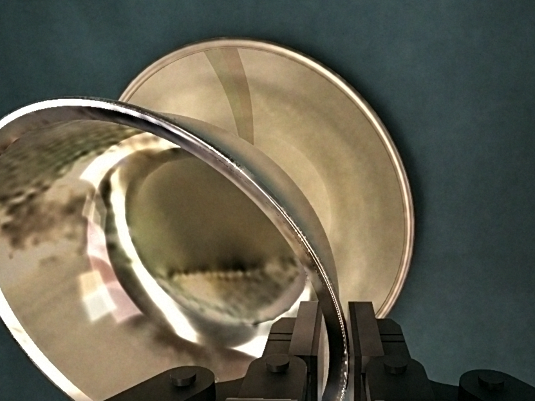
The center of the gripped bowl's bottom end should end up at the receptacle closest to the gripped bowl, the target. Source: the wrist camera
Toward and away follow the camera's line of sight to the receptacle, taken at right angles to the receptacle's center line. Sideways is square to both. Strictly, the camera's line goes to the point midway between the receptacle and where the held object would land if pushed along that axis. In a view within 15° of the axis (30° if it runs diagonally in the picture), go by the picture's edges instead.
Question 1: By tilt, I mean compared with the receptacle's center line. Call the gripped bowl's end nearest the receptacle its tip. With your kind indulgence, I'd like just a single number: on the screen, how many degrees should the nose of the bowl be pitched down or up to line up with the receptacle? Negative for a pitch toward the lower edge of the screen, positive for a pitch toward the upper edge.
-6.0°
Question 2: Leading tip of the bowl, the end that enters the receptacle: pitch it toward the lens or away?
Away
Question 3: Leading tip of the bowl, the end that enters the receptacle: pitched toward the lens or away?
Toward the lens
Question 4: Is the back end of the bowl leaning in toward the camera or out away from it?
away
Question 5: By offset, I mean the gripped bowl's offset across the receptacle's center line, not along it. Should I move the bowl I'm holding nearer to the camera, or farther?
I should move it nearer.
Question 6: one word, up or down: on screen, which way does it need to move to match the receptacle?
up
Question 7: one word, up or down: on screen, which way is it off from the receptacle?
down
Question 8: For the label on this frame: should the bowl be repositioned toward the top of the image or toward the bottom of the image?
Top
